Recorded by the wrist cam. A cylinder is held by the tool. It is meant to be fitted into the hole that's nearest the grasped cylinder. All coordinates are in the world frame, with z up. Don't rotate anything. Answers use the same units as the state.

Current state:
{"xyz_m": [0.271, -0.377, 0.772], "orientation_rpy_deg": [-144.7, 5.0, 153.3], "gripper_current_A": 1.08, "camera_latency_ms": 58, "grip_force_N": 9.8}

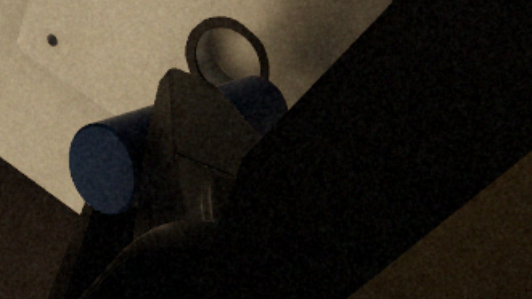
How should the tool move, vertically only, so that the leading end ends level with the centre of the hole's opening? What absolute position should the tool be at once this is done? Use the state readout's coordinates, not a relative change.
[0.271, -0.377, 0.759]
